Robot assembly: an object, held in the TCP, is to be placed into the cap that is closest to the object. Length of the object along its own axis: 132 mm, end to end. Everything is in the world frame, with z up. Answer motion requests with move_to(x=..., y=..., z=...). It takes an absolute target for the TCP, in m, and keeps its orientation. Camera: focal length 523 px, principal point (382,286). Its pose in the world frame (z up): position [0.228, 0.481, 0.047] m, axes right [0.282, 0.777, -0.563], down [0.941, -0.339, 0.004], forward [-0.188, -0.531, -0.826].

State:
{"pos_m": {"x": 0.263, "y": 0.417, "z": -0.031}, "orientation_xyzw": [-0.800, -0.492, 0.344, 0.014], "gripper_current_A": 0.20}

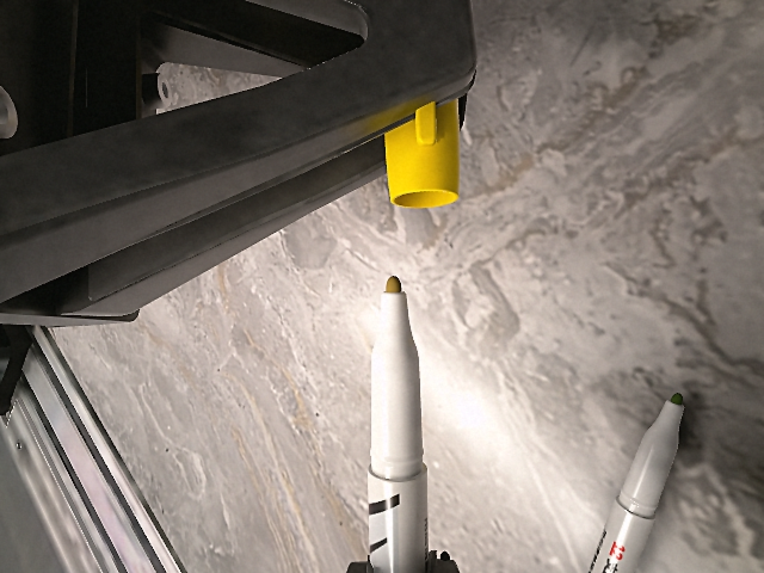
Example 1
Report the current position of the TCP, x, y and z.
{"x": 0.263, "y": 0.417, "z": -0.031}
